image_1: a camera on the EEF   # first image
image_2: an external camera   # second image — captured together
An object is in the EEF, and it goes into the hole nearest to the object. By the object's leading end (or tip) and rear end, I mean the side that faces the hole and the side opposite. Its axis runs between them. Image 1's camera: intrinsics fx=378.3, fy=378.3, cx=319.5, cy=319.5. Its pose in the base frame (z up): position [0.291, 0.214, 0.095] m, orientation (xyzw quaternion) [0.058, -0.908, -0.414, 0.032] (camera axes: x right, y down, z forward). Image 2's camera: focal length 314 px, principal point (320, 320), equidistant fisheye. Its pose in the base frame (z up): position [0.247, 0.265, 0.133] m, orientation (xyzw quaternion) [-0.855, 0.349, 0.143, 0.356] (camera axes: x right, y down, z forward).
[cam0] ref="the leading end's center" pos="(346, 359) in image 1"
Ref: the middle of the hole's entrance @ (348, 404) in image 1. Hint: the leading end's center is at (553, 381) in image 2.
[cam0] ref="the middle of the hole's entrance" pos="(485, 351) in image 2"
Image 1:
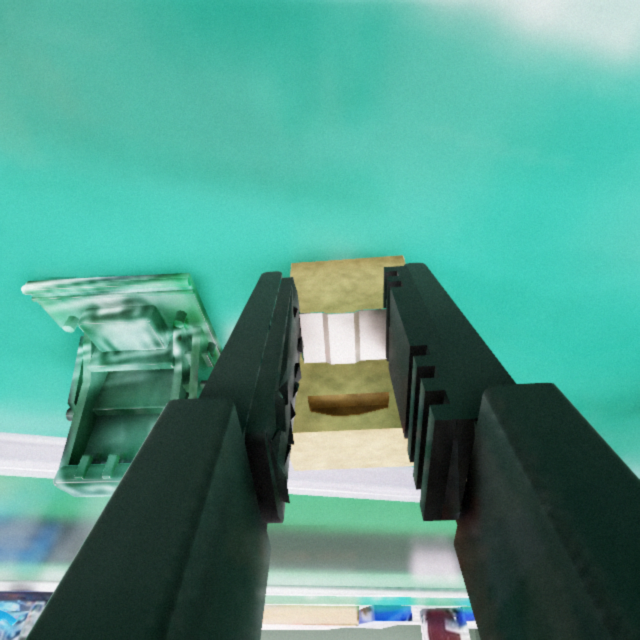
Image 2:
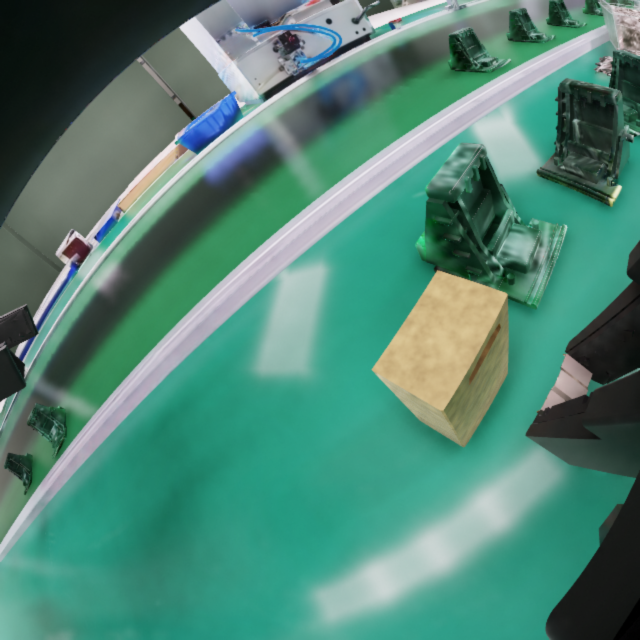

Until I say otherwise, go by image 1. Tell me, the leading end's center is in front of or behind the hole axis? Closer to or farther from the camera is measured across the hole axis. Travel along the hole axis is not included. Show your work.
Image 1: leading end at (346, 359), hole at (348, 404)
Image 2: leading end at (553, 381), hole at (485, 351)
Let g be the gap along the axis, d the offset away from image 1's camera, and s the offset to the right in image 1
s ≈ 0.1 mm
In image 1 it looks 8.4 mm out along the axis: 0.47 g + 0.88 d = 8.4
In image 2 it looks 19.9 mm out along the axis: 0.97 g + 0.22 d - 0.09 s = 19.9
Solving: g = 20.9 mm, d = -1.6 mm
Final answer: in front

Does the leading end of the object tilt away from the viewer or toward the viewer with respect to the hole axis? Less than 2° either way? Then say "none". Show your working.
Leading end at (346, 359)
10 mm back along its center line: (344, 311)
If it were straight, that would be at (345, 325)
The difference has a component of 18.2 px away from the viewer
At about 4.32 px/mm, that's 18.2 / 4.32 = 4.2 mm
Its rear end leans asin(4.2 / 10) = 25° that way, so its leading end points toward the viewer
Final answer: toward
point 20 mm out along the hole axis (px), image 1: (346, 354)
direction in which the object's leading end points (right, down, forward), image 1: [0.07, 0.91, 0.41]
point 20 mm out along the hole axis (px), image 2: (550, 381)
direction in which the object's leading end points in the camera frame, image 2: [-0.78, -0.53, 0.33]
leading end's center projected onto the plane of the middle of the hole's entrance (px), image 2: (485, 349)
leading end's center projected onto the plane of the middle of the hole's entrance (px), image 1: (349, 411)

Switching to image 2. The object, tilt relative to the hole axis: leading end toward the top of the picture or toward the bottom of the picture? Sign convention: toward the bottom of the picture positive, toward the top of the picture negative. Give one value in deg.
-9

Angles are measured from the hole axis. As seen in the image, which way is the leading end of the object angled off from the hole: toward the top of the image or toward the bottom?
top
